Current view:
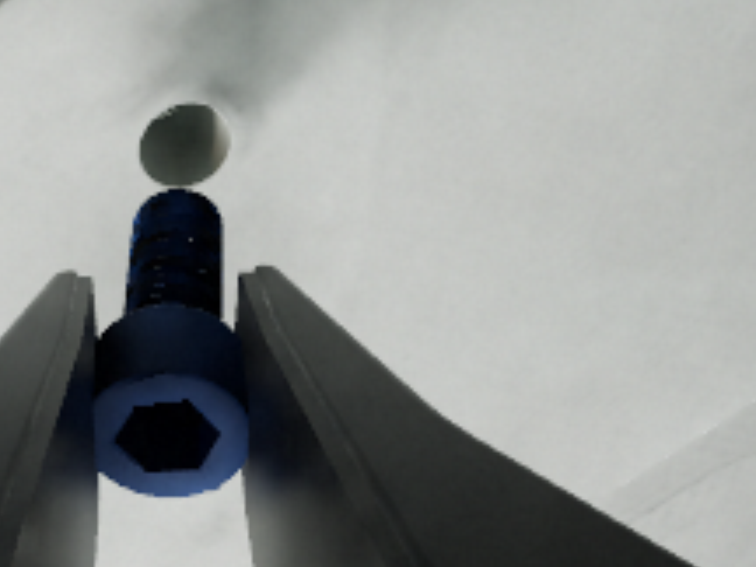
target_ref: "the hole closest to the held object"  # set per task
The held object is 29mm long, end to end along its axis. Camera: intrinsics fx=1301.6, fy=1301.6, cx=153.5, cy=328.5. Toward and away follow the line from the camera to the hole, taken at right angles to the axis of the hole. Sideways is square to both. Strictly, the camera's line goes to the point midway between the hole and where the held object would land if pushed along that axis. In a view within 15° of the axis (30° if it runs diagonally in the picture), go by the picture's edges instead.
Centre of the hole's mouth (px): [185, 146]
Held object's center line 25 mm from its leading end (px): [168, 406]
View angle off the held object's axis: 32.8°
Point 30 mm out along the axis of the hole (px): [278, 334]
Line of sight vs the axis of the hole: 32.8°
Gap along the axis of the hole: 10.5 mm
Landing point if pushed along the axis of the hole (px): [151, 166]
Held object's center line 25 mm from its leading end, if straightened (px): [256, 402]
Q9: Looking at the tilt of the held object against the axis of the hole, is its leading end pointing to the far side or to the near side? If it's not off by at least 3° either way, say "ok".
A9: Far side
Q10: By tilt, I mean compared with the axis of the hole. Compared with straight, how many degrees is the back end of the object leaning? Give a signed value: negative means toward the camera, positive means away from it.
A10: -6.2°
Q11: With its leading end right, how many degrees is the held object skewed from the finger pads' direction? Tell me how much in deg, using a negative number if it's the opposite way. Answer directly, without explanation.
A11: 3.7
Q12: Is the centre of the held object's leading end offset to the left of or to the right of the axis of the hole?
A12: Left
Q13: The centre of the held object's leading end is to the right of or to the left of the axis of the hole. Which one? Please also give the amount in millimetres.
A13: Left, 3.7 mm
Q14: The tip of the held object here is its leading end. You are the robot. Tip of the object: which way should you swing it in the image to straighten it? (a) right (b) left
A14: b
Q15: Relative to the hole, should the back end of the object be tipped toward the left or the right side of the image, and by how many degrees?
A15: Toward the right side, 14.0 degrees
